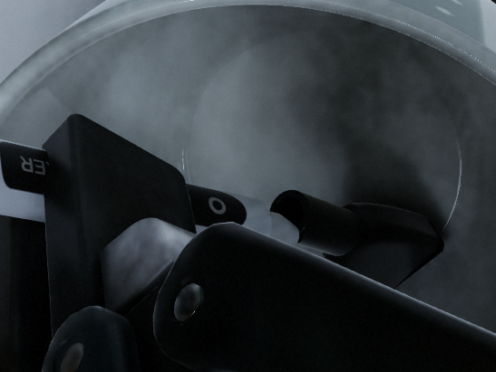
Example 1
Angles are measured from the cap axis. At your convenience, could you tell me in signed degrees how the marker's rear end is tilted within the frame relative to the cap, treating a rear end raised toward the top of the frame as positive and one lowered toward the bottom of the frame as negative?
-4°
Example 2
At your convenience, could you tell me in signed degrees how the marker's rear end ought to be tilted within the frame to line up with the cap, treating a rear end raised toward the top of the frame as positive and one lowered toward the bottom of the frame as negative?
+4°
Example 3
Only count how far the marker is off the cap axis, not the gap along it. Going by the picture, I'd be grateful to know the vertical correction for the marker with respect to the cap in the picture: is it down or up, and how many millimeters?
Up, 3.4 mm
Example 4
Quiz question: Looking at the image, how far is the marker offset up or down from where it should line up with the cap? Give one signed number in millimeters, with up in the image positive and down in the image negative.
-3.4 mm
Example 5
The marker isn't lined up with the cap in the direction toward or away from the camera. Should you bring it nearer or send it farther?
Farther
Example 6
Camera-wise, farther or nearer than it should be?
Nearer
